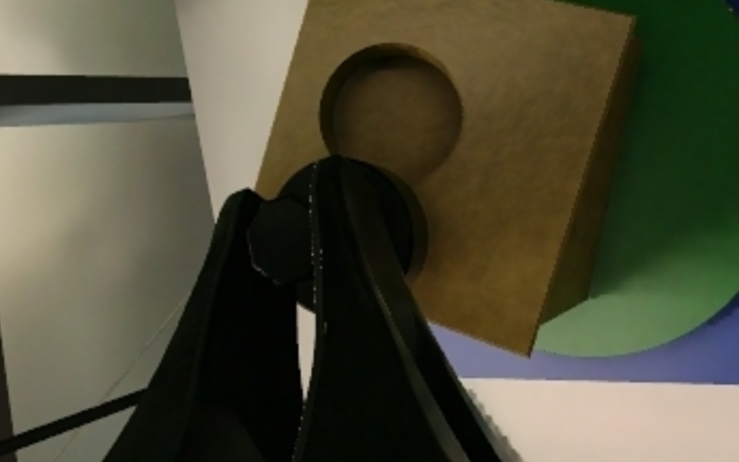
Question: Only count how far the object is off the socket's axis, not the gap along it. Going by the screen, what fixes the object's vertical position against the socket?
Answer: Bring it higher

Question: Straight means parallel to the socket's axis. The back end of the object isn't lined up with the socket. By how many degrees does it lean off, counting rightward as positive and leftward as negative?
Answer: -11°

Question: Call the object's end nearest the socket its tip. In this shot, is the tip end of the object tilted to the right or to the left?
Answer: It's tilted to the right.

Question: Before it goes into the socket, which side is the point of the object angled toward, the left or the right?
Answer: It's angled toward the right.

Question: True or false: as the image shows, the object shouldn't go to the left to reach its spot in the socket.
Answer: True

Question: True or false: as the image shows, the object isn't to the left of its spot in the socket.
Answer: False

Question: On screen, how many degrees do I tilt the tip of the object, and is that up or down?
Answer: 5°, up
